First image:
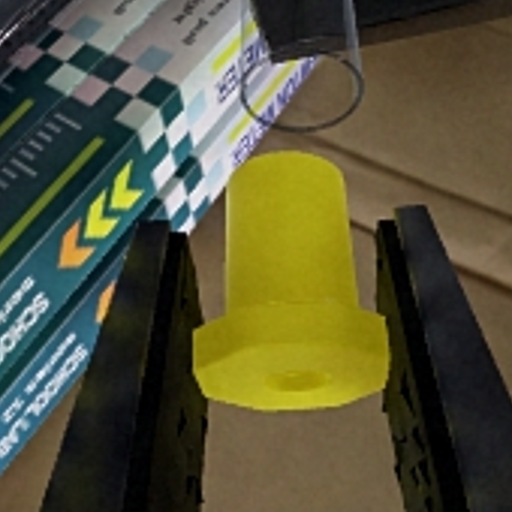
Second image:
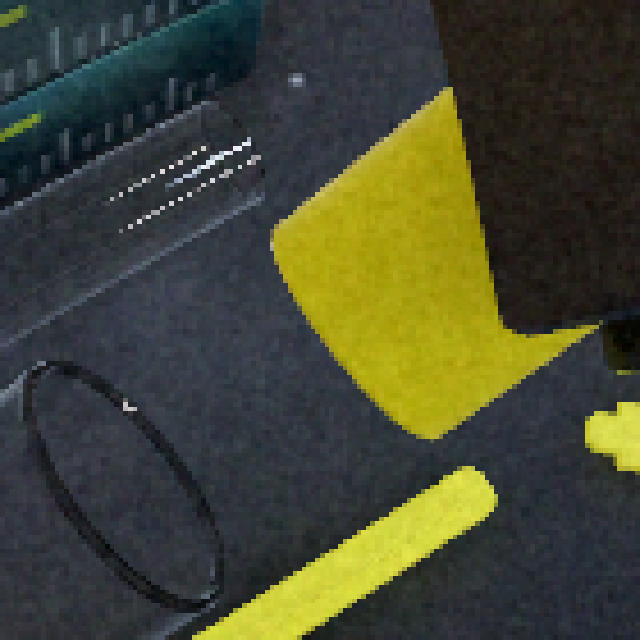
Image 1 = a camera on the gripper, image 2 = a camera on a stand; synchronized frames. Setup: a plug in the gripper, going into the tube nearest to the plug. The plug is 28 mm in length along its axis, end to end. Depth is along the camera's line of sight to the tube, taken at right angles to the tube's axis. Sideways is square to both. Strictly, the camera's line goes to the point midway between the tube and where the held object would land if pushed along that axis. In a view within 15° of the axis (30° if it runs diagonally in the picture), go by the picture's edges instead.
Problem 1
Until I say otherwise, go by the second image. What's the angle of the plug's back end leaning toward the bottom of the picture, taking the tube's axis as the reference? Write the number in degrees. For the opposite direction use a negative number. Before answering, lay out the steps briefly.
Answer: Leading end at (354, 334)
10 mm back along its center line: (484, 236)
If it were straight, that would be at (487, 240)
The difference has a component of 4.8 px toward the top of the picture
At about 17.13 px/mm, that's 4.8 / 17.13 = 0.3 mm
Its back end leans asin(0.3 / 10) = 2° that way, so its leading end points toward the bottom of the picture
=> -2
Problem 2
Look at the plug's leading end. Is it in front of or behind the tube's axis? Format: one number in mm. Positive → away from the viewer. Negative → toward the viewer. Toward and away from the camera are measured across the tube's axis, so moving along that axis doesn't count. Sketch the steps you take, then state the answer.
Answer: The second image: leading end at (354, 334), tube at (131, 480)
The first image: leading end at (285, 184), tube at (301, 94)
Let g be the gap along the axis, d the offset away from the second image's camera, and s the offset downward in the second image
s ≈ 0.8 mm
In the second image it looks 16.2 mm out along the axis: 0.92 g + 0.39 d = 16.2
In the first image it looks -2.9 mm across the axis (right is positive): -0.97 d - 0.25 s = -2.9
Solving: g = 16.4 mm, d = 2.8 mm
=> 2.8
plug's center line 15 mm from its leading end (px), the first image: (290, 281)
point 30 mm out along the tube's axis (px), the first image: (311, 270)
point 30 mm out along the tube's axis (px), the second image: (526, 196)
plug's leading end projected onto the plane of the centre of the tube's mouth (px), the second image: (152, 480)
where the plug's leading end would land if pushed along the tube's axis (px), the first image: (282, 95)
